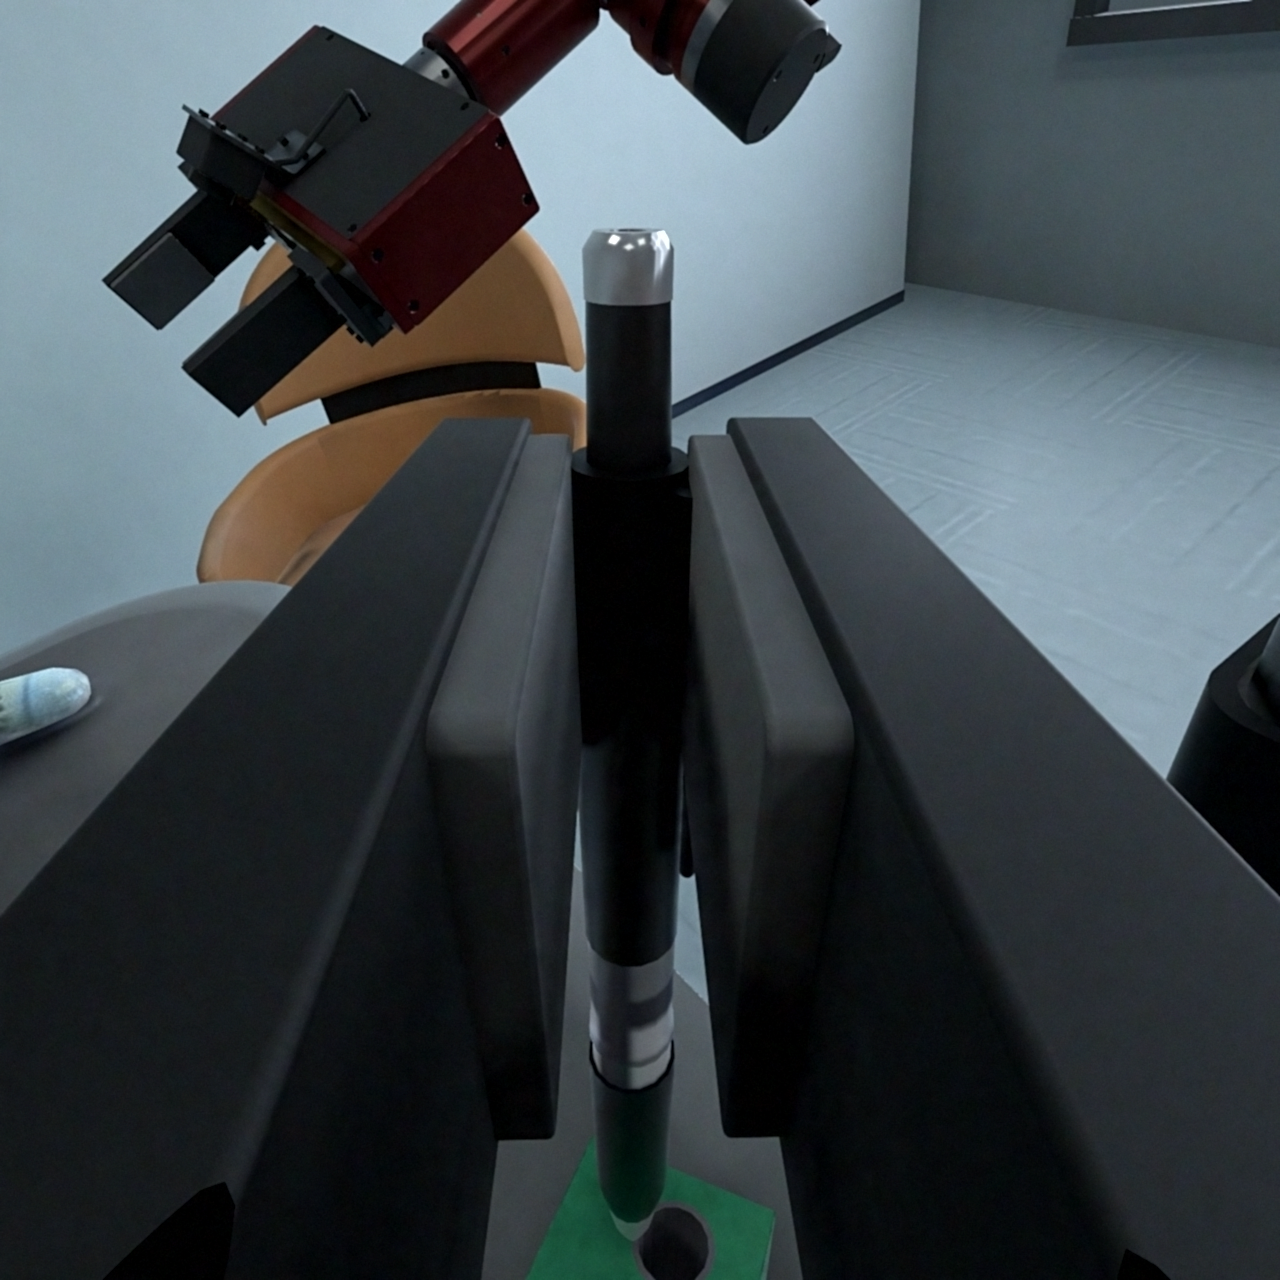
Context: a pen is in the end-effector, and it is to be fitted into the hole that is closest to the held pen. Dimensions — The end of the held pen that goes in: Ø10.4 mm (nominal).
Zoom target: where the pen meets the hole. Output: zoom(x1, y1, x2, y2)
zoom(480, 1020, 740, 1280)
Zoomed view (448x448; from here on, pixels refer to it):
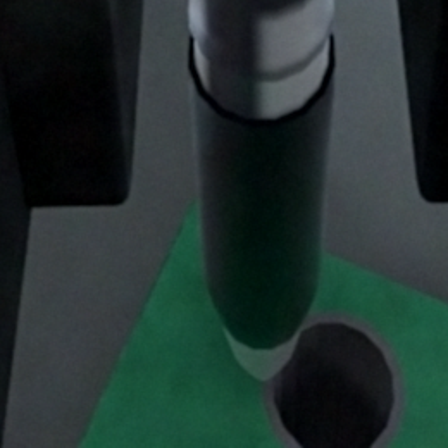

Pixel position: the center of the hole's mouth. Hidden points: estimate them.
[333, 387]

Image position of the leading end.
[263, 365]

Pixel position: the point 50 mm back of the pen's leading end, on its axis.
[261, 67]

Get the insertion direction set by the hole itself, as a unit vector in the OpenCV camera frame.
[-0.02, 0.91, 0.40]

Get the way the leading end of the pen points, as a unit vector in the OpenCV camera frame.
[0.00, 0.85, 0.53]

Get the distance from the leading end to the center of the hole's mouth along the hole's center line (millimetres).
4 mm

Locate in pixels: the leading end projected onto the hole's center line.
[335, 360]

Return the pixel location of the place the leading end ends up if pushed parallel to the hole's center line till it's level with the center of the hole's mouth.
[262, 392]

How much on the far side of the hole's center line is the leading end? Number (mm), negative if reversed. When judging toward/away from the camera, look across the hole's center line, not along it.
-1

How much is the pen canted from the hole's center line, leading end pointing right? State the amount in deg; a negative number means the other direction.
0

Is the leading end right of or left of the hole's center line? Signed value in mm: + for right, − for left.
-7

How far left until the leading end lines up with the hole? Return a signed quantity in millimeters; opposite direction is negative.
-7

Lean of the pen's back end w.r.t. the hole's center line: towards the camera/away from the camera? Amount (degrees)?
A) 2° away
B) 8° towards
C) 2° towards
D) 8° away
B

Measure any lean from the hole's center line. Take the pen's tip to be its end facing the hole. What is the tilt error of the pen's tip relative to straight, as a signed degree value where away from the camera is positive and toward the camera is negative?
+8°
